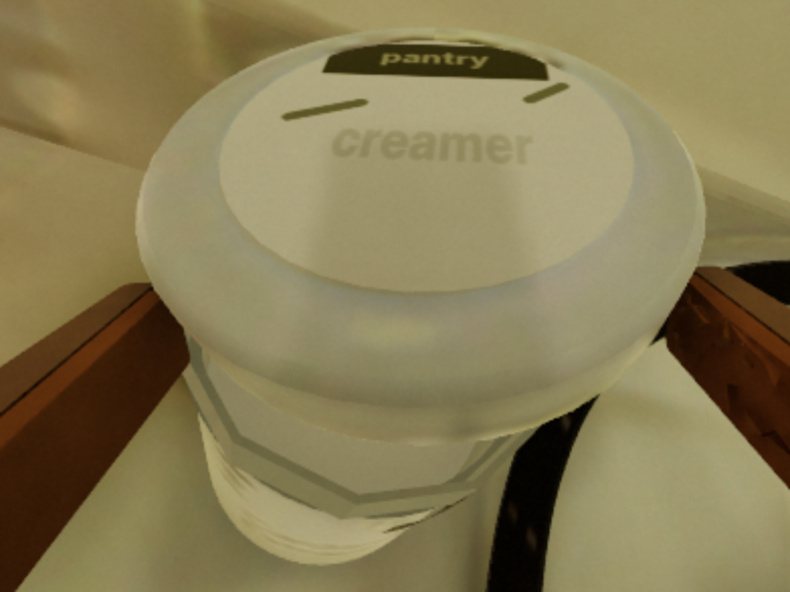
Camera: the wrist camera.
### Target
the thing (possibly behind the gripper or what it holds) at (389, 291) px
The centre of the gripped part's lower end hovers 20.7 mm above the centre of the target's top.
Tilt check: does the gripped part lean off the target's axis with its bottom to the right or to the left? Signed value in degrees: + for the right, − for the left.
+19
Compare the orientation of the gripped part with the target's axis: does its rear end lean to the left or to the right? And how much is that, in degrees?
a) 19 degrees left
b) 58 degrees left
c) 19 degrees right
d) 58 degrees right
a
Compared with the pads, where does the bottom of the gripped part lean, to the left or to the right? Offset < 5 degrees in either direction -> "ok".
ok
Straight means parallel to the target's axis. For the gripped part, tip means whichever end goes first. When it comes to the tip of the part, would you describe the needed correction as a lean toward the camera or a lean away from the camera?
Toward
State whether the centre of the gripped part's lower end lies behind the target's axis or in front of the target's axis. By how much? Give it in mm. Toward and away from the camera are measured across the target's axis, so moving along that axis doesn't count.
5.8 mm behind
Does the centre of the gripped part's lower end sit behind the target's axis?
Yes
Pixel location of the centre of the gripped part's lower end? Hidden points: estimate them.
[425, 207]
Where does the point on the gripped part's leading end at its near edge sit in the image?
[322, 437]
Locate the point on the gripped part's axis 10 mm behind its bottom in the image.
[424, 166]
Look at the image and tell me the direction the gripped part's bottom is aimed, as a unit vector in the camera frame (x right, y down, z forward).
[0.01, 0.67, 0.75]
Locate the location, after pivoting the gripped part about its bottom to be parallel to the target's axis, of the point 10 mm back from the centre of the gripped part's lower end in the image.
[444, 169]
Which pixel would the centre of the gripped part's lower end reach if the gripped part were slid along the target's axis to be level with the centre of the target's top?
[394, 270]
